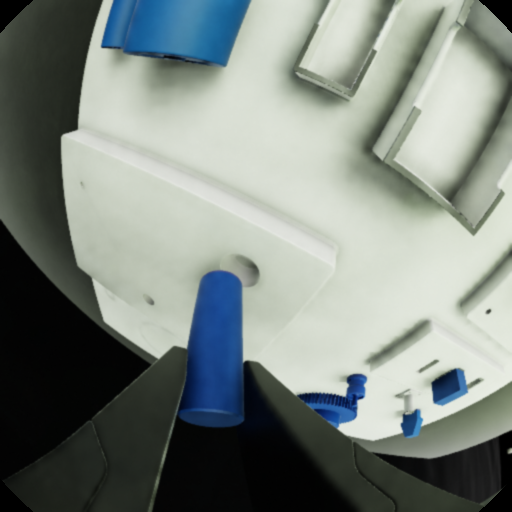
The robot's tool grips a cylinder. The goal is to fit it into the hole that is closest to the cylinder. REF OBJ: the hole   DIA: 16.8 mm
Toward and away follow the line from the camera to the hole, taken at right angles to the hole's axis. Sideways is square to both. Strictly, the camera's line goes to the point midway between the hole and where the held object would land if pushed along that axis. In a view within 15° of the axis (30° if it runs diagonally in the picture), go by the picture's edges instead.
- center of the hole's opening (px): (239, 271)
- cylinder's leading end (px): (220, 286)
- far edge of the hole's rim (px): (231, 283)
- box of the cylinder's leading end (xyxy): [199, 269, 242, 301]
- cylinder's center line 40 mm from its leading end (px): (212, 388)
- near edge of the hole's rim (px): (248, 258)
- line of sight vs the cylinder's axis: 42°
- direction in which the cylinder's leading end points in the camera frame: [-0.05, -0.57, 0.82]
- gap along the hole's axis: 11.3 mm
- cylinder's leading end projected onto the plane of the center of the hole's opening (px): (232, 268)
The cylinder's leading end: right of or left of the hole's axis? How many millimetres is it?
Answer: left, 3.2 mm
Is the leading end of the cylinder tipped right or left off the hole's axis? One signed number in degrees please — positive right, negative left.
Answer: -17
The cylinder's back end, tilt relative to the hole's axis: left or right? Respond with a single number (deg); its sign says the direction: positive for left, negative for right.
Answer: -17
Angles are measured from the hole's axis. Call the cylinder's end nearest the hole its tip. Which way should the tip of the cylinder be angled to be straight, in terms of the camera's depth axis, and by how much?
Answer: Toward the camera, 10°
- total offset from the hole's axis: 3.3 mm
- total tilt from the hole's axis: 20°
